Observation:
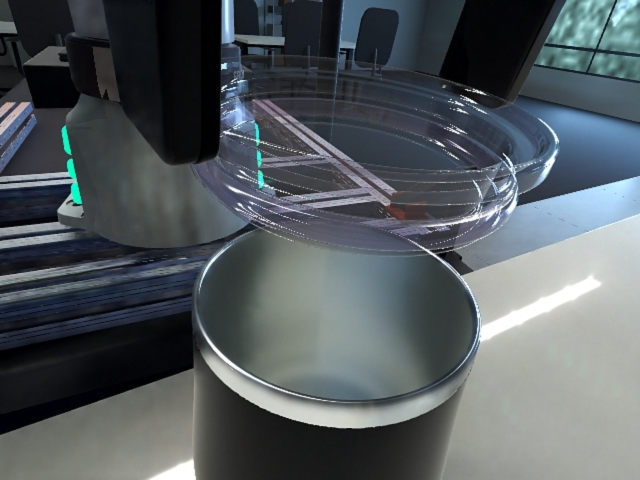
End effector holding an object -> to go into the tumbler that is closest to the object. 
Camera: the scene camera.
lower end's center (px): (349, 169)
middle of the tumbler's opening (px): (337, 283)
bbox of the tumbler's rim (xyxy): [202, 221, 473, 399]
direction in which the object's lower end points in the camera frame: [-0.12, 0.81, 0.57]
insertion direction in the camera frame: [-0.08, 0.85, 0.51]
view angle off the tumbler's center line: 53°
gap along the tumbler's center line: 33.8 mm
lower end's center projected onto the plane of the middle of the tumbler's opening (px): (335, 282)
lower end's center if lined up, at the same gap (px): (351, 169)
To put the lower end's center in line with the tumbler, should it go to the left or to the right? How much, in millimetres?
0.5 mm right
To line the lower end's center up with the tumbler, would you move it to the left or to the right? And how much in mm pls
0.5 mm right
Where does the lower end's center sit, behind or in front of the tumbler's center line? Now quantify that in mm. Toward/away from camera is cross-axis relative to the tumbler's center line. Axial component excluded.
0.5 mm behind
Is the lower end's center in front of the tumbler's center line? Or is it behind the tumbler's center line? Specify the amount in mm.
0.5 mm behind
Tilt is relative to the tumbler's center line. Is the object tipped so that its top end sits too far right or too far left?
right
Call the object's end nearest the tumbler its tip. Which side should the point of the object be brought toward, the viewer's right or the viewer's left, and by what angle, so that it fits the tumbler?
The viewer's right, 3°
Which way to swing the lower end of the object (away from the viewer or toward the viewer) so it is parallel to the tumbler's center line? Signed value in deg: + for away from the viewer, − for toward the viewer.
-4
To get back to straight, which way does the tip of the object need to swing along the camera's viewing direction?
Toward the camera
